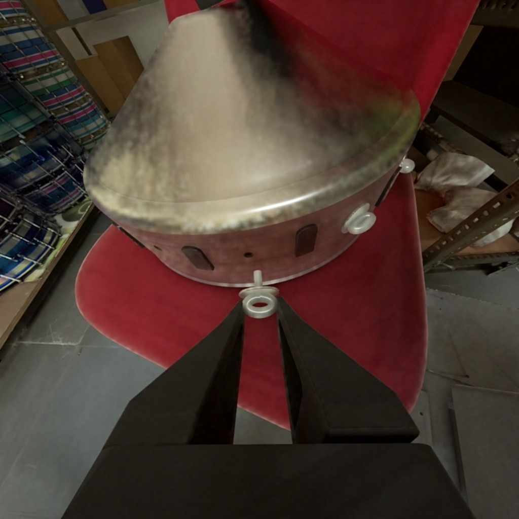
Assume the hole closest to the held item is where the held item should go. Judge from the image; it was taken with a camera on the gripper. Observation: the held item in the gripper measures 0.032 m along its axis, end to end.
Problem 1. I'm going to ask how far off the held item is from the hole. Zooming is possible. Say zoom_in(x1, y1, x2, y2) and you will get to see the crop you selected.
zoom_in(190, 220, 290, 320)
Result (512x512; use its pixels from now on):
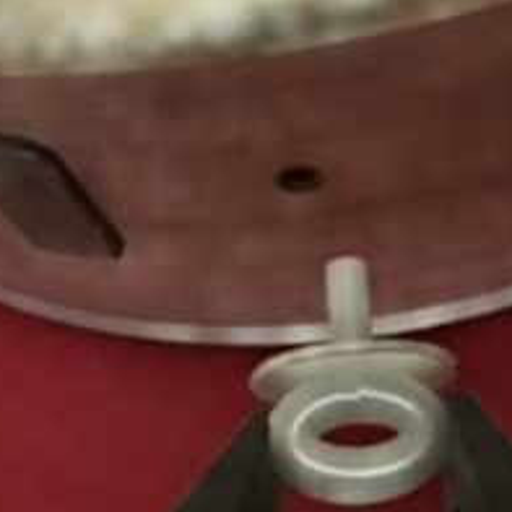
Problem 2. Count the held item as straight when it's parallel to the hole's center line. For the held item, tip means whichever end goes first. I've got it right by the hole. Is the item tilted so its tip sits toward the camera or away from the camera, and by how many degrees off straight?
Tip toward the camera, 5°
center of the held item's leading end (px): [345, 265]
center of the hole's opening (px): [299, 181]
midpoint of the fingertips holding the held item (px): [360, 434]
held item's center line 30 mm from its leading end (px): [363, 489]
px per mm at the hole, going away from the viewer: 3.7
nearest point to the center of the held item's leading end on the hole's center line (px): [302, 267]
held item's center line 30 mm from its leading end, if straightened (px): [360, 485]
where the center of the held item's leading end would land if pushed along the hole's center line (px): [339, 179]
